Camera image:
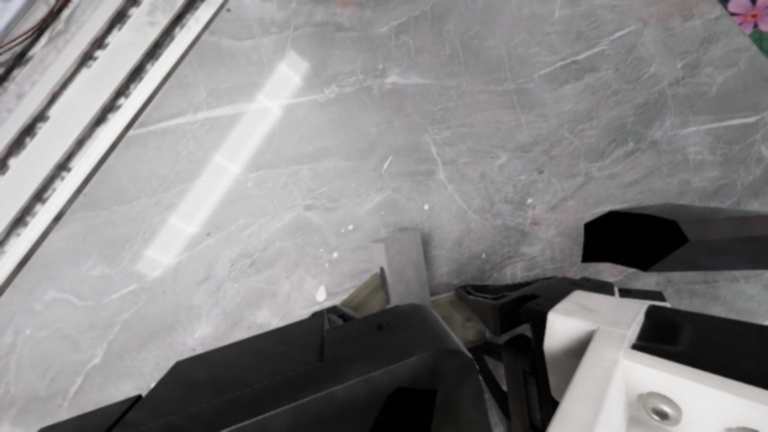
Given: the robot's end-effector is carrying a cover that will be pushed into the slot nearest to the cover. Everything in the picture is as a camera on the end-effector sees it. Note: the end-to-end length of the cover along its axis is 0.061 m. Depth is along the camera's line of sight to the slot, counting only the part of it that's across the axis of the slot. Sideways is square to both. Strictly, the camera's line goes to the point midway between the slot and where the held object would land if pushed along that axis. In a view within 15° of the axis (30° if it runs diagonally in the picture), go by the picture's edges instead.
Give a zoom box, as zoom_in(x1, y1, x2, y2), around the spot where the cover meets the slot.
zoom_in(330, 240, 430, 340)
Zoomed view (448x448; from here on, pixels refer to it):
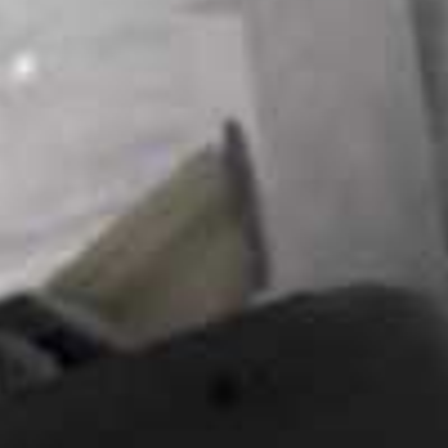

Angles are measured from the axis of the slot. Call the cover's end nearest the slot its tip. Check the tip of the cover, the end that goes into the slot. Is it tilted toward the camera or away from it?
Away from it

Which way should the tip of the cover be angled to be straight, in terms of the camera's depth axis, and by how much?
Toward the camera, 14°

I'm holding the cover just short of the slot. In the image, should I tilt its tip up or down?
Down

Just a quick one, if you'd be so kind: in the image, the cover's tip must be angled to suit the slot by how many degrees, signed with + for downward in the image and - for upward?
+14°

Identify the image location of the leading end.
[237, 210]

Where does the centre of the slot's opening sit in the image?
[245, 207]

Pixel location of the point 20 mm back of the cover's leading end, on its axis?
[164, 283]

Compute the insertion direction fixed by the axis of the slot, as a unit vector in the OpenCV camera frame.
[0.76, -0.17, 0.63]

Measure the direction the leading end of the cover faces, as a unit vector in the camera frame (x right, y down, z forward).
[0.50, -0.27, 0.82]

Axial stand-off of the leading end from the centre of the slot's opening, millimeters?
1.4 mm

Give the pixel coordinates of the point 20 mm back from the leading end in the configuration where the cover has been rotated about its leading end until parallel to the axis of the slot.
[130, 260]

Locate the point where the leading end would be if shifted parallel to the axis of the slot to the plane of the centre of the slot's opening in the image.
[244, 207]
